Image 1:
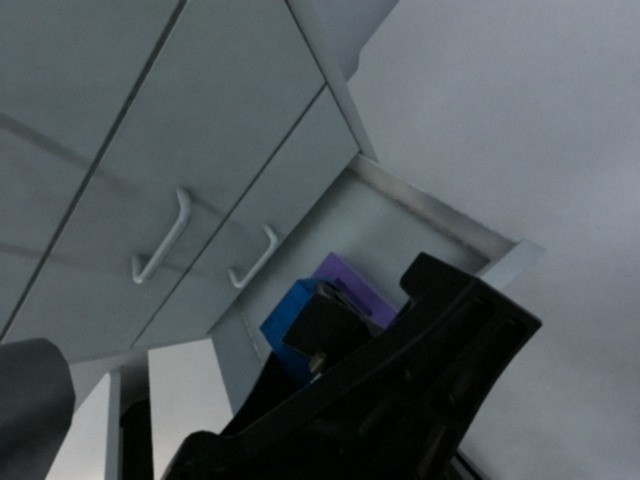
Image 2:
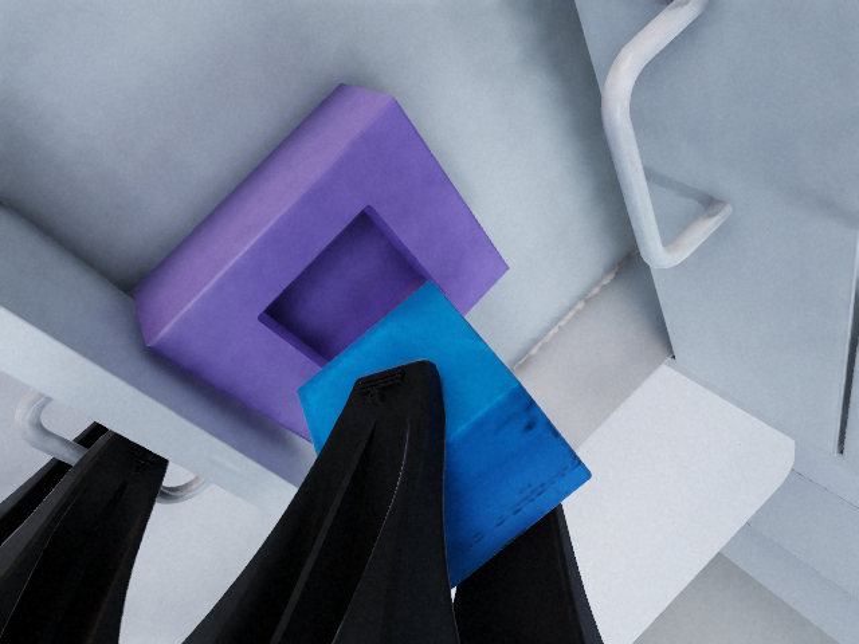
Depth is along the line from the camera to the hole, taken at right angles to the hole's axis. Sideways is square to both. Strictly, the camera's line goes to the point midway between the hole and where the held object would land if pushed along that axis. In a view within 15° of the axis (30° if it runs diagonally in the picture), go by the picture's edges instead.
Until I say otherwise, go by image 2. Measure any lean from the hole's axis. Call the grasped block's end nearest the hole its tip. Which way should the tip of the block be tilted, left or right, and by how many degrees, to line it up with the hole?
Left, 9 degrees
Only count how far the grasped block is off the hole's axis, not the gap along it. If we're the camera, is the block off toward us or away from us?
away from us
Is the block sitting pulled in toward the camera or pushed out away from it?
Pushed out away from the camera, 5.3 mm.
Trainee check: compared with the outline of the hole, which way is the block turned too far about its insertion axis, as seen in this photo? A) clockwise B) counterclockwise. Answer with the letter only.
A
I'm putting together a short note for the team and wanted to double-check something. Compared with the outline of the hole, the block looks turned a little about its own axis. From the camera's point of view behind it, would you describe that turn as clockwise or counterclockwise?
Clockwise
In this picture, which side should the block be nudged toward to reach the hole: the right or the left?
It should be nudged toward the right.
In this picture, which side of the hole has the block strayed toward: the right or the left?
It has strayed toward the left.
